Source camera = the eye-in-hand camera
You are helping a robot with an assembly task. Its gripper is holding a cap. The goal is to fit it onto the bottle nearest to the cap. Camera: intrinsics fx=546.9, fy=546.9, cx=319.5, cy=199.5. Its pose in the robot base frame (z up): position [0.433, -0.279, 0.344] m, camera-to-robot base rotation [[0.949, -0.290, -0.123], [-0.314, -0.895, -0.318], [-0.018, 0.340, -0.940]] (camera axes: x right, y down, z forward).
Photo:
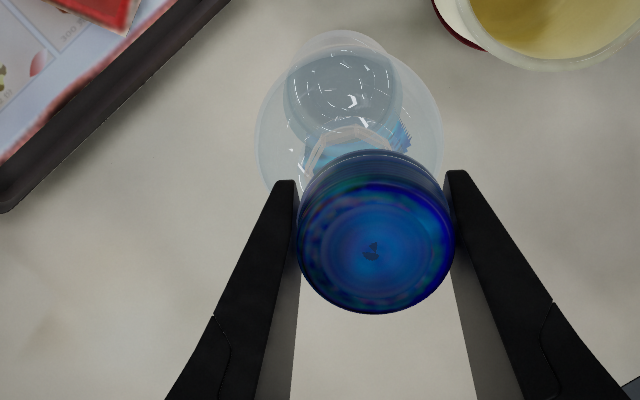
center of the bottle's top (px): (352, 180)
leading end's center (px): (371, 216)
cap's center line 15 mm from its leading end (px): (375, 251)
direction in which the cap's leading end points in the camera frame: [0.04, -0.44, 0.90]
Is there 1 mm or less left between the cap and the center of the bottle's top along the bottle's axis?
no
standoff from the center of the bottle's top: 34 mm
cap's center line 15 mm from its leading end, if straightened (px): (377, 244)
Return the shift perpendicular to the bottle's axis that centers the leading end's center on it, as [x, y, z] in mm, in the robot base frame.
[-3.6, -1.6, 0.0]
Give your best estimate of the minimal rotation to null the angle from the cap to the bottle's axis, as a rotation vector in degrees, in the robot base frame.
[-5, 3, 0]
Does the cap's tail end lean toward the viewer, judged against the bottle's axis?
no
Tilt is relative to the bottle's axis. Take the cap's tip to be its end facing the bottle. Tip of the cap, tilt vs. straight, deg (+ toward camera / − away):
6°
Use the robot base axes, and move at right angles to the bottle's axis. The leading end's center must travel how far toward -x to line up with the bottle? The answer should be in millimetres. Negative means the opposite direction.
+4
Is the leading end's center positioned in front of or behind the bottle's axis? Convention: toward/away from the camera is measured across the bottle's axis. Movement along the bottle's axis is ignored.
in front
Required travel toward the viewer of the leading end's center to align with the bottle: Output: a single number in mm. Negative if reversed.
-2
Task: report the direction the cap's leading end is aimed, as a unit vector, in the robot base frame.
[0.05, 0.09, -0.99]
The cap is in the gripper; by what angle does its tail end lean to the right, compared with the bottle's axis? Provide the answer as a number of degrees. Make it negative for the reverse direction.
-2
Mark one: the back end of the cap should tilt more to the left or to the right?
right
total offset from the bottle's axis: 4 mm
